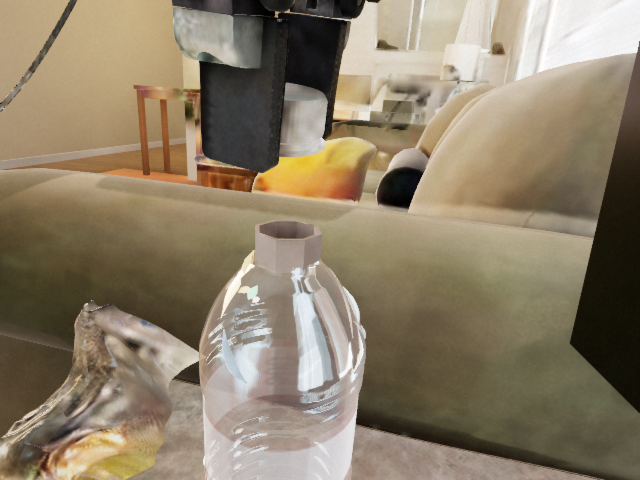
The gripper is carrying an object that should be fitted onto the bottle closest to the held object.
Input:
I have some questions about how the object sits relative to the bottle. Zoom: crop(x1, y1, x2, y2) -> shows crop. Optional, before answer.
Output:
crop(220, 80, 390, 250)
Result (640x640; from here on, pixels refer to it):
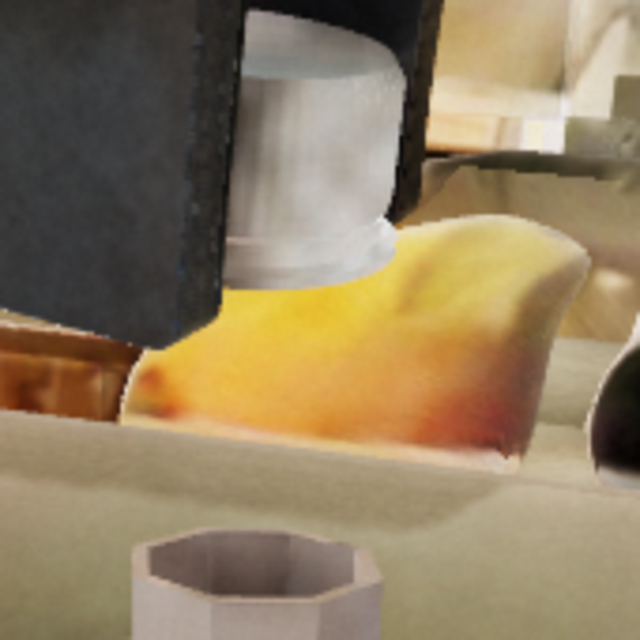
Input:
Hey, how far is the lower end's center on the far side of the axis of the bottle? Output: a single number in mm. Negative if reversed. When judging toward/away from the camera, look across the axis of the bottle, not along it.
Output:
-4.6
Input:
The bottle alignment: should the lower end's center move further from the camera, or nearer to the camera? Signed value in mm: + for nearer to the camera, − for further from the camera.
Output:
-4.6
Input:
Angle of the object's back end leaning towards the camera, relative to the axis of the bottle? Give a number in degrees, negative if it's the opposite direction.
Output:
11.5
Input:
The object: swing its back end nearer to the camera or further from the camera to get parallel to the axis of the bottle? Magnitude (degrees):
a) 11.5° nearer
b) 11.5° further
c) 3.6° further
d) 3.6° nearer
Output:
b
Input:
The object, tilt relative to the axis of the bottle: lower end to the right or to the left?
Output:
Left
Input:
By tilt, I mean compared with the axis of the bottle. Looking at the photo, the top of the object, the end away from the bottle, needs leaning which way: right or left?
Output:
left
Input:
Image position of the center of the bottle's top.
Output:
(256, 562)
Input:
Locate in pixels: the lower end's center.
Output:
(215, 230)
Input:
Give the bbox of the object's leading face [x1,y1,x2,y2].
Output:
[29, 177, 395, 294]
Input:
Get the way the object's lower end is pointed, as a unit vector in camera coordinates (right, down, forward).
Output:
[-0.12, 0.86, 0.50]
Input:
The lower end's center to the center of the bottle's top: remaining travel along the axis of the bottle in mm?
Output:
30.7 mm
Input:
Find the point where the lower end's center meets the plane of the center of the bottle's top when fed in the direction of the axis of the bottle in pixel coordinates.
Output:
(206, 576)
